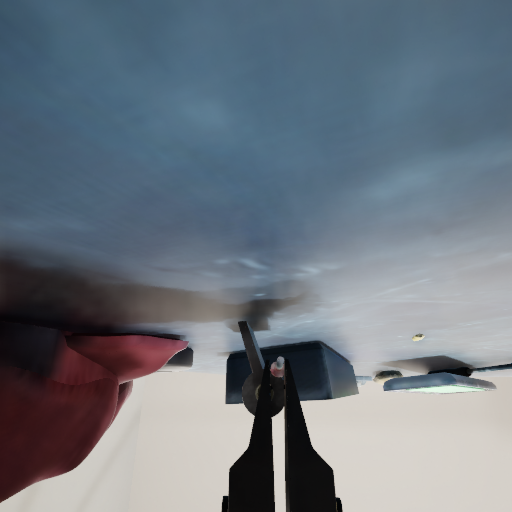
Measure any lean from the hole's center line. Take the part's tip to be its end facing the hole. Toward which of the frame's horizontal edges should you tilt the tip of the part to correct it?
Toward the top edge

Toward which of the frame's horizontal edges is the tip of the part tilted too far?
Toward the bottom edge

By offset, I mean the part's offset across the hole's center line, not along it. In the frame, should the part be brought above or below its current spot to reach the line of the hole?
Below

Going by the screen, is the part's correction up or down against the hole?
The correction is down on the screen.

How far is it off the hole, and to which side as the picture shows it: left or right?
5.4 mm to the right

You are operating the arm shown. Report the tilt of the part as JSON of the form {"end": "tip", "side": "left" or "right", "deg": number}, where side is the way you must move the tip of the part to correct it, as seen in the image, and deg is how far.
{"end": "tip", "side": "right", "deg": 7.7}

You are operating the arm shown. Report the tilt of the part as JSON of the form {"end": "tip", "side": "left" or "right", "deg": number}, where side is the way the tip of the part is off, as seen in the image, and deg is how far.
{"end": "tip", "side": "left", "deg": 7.7}

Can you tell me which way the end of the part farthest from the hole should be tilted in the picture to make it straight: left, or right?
Left
